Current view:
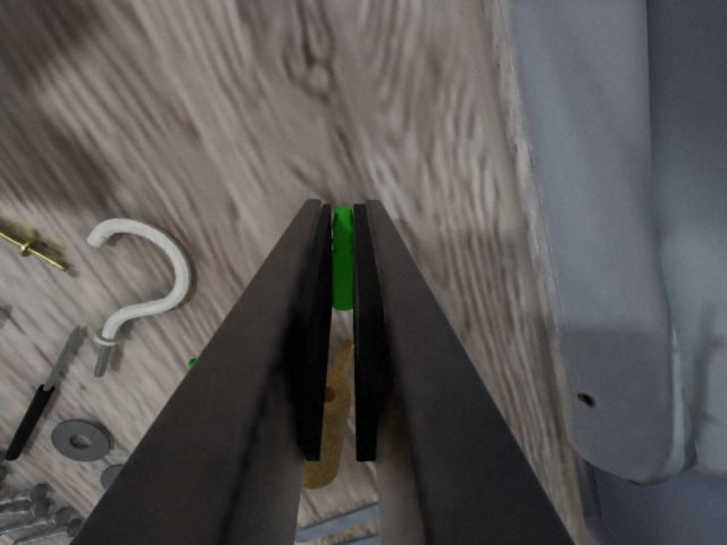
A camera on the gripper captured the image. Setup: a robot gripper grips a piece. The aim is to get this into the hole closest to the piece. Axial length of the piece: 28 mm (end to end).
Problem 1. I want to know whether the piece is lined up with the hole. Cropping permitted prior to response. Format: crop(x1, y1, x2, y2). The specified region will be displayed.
crop(200, 190, 470, 460)
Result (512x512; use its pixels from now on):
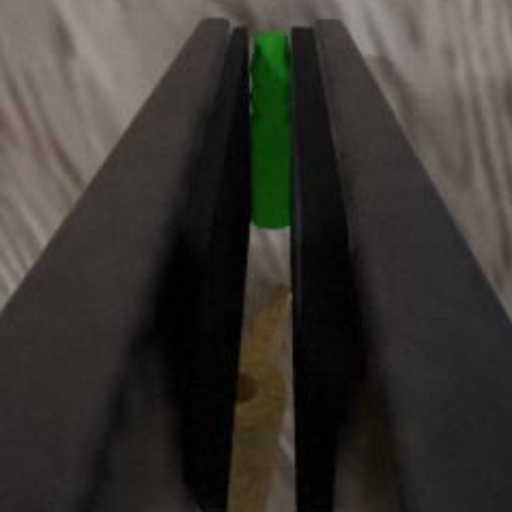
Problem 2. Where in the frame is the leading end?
(272, 218)
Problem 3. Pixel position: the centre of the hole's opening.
(235, 386)
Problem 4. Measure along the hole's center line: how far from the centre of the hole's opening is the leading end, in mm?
32 mm
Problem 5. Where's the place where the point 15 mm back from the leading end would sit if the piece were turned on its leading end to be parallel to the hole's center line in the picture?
(288, 124)
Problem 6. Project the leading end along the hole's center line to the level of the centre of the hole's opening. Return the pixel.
(245, 387)
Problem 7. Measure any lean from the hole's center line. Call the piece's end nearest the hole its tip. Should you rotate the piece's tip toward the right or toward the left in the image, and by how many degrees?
Toward the left, 9°
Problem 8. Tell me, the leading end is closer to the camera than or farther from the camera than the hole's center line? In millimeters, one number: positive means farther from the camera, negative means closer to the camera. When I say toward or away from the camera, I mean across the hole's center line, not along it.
0
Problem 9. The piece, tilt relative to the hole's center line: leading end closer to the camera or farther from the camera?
Farther
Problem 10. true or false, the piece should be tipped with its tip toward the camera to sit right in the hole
true
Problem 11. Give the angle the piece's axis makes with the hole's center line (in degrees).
9
